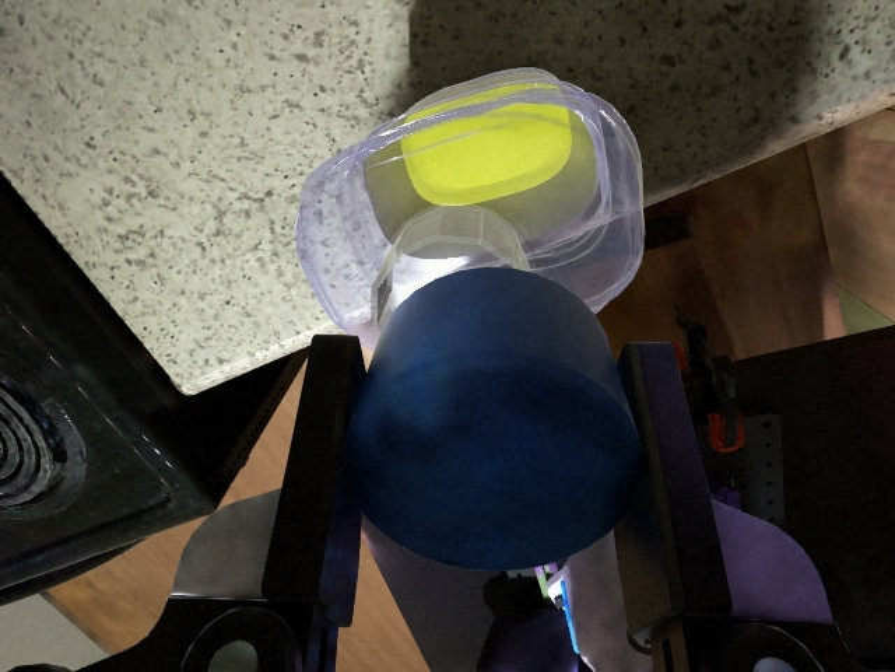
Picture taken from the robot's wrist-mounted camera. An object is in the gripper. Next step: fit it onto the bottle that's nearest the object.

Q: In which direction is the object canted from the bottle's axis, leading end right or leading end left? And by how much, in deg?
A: 0°
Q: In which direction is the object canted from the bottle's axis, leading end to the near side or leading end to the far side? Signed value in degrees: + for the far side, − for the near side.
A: -4
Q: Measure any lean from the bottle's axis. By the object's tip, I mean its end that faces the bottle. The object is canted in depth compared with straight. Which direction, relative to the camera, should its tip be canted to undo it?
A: Away from the camera
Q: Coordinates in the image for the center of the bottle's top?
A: (451, 314)
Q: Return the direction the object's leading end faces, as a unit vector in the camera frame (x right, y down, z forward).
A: [0.07, -0.53, 0.84]
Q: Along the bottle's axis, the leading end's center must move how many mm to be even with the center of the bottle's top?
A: 22.7 mm
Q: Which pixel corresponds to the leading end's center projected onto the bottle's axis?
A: (443, 368)
